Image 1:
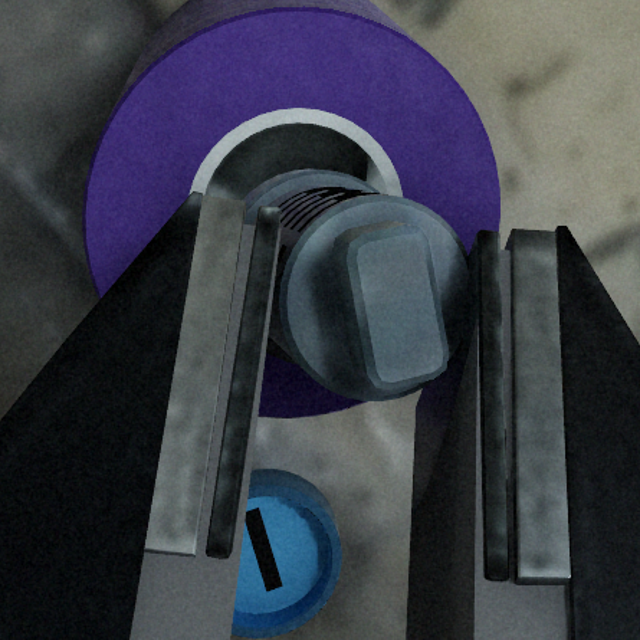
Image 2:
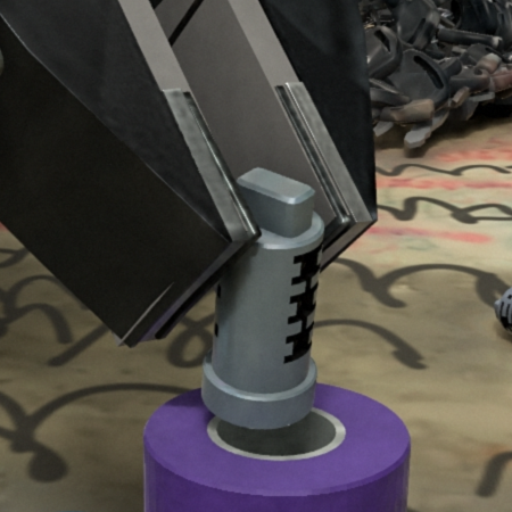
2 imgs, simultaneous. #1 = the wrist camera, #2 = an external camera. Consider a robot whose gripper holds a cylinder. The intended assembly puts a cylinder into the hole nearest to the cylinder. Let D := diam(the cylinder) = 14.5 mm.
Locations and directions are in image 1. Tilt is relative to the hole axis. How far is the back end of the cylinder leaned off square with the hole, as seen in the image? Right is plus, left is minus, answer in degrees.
9°

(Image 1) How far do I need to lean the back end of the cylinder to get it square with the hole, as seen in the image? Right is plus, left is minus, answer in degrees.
-9°

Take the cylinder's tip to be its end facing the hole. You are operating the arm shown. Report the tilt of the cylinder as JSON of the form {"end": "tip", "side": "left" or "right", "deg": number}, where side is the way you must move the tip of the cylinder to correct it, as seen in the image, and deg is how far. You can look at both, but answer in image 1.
{"end": "tip", "side": "right", "deg": 9}

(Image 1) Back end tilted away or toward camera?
toward

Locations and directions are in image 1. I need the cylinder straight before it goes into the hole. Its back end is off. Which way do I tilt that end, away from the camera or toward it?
Away from the camera.

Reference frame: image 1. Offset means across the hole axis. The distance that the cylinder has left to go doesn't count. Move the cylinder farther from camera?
No

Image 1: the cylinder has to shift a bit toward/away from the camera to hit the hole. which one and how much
toward, 2.8 mm

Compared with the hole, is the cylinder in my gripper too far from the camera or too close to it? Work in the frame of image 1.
It's too far from the camera.
